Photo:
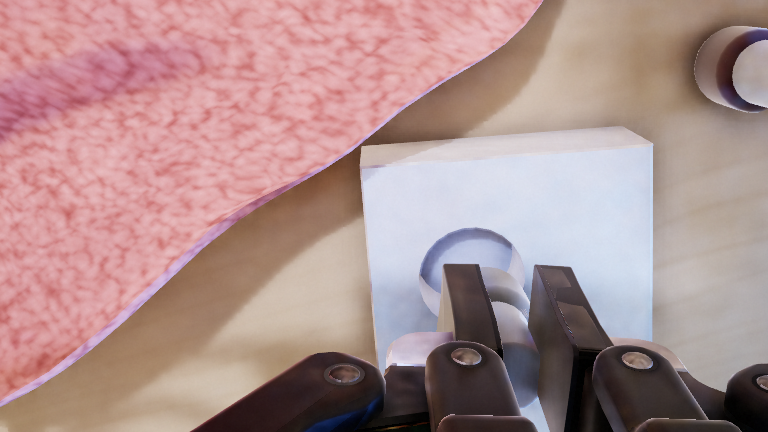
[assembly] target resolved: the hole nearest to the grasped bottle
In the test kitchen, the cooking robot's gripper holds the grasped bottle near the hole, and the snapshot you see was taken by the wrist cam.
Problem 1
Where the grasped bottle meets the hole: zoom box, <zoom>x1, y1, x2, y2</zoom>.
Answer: <zoom>350, 132, 650, 432</zoom>
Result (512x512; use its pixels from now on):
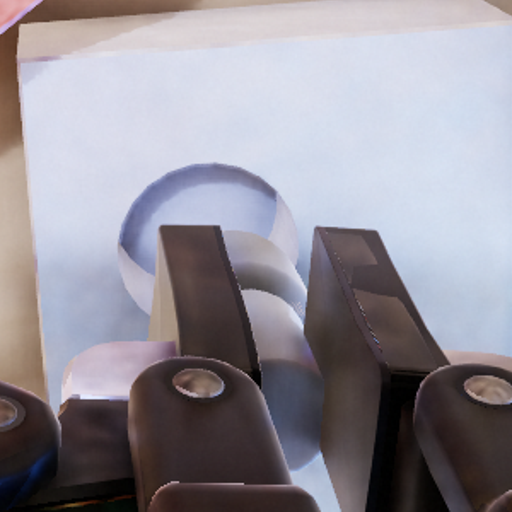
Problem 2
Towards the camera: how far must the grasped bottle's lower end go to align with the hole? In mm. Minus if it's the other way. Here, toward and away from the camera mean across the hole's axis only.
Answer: 7
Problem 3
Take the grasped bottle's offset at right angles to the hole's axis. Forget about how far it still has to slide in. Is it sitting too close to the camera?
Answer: No
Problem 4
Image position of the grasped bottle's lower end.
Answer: [228, 294]
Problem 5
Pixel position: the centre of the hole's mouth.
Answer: [207, 249]
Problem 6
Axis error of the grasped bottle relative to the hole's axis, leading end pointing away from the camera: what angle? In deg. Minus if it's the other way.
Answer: 1
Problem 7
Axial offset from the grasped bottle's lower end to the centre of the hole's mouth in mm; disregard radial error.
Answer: 2 mm
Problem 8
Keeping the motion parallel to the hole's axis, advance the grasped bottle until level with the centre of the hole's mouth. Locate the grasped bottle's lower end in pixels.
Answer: [226, 289]
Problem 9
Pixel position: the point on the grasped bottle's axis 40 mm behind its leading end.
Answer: [271, 413]
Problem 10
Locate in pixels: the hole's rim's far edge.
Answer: [234, 330]
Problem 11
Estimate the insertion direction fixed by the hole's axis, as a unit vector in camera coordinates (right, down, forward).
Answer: [-0.01, -0.26, 0.97]
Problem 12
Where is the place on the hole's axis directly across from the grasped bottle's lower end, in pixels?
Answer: [209, 254]
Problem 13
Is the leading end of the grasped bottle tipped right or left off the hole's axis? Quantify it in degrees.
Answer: 0°
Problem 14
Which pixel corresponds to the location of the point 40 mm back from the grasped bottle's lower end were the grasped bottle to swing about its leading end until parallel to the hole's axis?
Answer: [271, 421]
